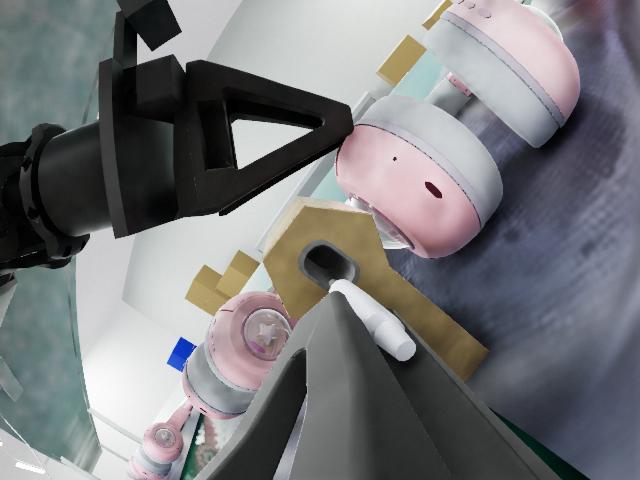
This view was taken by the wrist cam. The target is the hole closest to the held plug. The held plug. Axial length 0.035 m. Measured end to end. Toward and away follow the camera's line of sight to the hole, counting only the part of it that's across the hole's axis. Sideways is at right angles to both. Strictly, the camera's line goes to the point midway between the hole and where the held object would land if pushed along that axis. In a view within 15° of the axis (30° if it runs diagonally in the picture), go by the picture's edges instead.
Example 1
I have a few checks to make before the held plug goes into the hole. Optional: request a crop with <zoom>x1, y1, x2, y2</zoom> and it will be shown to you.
<zoom>250, 250, 440, 440</zoom>
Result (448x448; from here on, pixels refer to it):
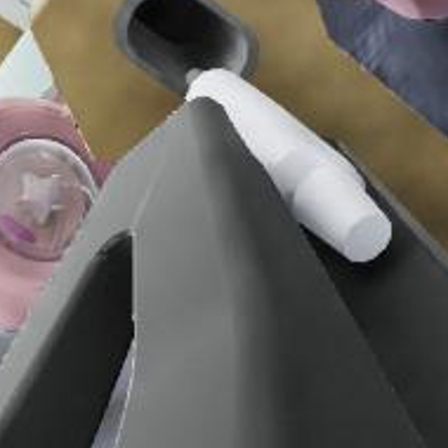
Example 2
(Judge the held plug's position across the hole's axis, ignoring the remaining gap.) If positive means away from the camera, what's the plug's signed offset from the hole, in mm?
+6 mm
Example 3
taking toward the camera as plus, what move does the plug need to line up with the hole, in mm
+6 mm
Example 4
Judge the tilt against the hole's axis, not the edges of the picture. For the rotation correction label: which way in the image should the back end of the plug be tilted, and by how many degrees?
Left, 8°
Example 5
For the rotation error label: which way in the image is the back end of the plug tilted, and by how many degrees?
Right, 8°
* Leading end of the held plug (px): (214, 91)
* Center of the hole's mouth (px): (188, 43)
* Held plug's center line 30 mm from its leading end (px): (339, 210)
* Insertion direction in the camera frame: [-0.12, -0.20, 0.97]
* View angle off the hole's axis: 19°
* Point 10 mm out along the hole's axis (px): (203, 72)
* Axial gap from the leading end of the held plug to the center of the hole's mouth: 3 mm
